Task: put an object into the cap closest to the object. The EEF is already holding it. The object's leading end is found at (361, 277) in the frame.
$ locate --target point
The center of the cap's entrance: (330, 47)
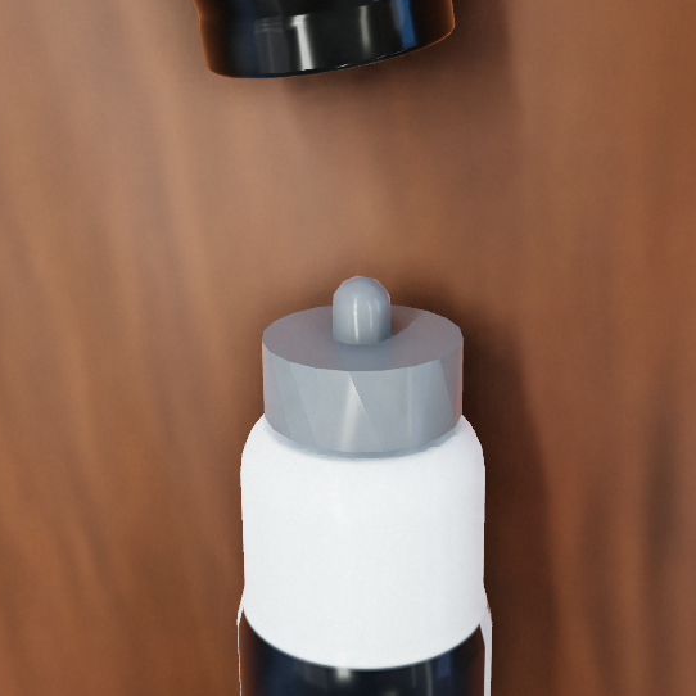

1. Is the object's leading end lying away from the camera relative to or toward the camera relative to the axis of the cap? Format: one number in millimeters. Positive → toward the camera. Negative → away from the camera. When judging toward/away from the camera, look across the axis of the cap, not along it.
+1.5

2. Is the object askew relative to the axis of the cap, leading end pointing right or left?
right

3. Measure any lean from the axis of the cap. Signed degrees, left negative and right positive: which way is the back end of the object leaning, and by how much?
-8°

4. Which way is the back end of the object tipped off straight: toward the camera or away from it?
The back end is tipped toward the camera.

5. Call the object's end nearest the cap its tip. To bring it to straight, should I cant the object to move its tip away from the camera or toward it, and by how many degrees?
Tip toward the camera, 5°
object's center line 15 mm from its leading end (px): (363, 489)
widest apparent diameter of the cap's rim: 225 px
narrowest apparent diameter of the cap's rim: 41 px
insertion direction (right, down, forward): [-0.16, -0.93, -0.33]
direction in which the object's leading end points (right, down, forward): [-0.02, -0.97, -0.26]
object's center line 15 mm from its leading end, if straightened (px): (394, 478)
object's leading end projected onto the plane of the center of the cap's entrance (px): (324, 53)
